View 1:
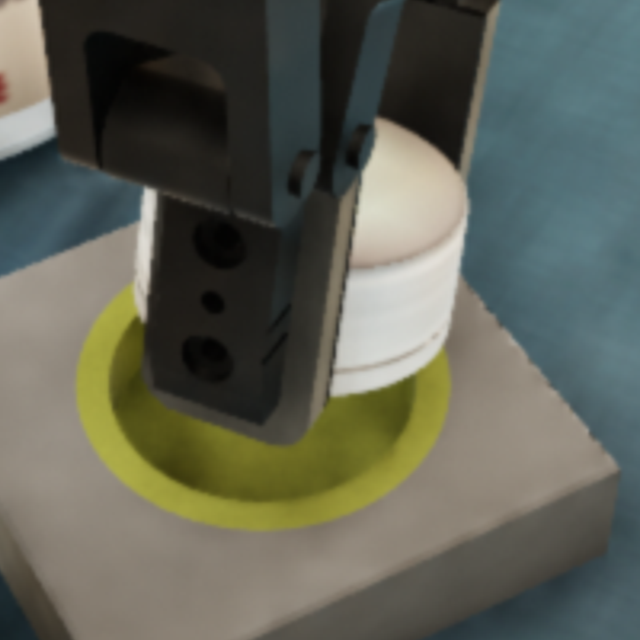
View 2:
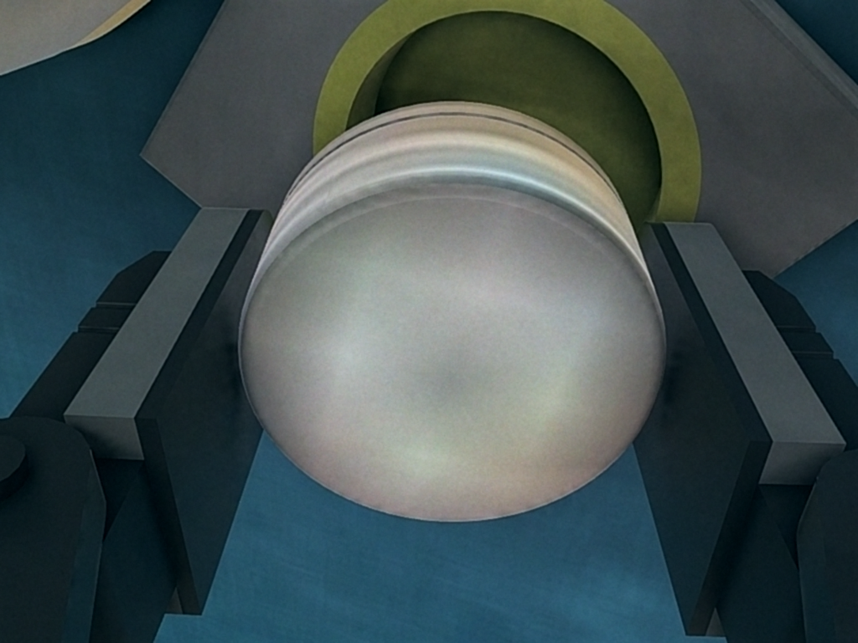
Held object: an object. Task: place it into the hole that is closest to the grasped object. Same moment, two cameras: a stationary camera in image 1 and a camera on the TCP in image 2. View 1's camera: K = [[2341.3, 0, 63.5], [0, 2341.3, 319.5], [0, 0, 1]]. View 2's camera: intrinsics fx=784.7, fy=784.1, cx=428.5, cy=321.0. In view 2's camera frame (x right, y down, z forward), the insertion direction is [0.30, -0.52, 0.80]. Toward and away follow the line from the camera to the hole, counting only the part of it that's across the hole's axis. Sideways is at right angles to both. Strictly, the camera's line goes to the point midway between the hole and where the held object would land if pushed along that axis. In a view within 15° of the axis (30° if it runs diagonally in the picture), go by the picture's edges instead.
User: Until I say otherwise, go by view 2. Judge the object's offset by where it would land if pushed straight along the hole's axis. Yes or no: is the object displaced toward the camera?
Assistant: No
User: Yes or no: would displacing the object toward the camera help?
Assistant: Yes
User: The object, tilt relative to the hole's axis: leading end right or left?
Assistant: left
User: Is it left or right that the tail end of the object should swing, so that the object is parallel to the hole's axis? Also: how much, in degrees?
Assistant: 14 deg left
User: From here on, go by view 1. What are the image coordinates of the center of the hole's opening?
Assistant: (261, 377)
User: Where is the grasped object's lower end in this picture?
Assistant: (290, 301)
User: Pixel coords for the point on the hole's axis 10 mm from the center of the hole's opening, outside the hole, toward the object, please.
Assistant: (260, 330)
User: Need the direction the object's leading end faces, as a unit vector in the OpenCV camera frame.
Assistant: [-0.06, 0.81, 0.58]
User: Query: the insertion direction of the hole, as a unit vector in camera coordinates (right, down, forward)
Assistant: [0.08, 0.65, 0.76]
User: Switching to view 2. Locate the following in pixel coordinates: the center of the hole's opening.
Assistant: (493, 181)
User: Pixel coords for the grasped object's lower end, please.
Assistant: (451, 278)
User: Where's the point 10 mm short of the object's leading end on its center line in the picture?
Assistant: (450, 327)
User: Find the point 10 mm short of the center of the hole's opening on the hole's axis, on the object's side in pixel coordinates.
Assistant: (473, 212)
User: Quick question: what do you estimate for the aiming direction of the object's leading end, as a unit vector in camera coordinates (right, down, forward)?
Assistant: [0.03, -0.55, 0.83]
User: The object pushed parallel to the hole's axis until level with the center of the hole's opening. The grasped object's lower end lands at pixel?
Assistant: (489, 212)
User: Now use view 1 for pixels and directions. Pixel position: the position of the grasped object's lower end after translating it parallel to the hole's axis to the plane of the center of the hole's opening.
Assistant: (291, 389)
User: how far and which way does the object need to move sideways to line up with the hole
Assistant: 4.0 mm left
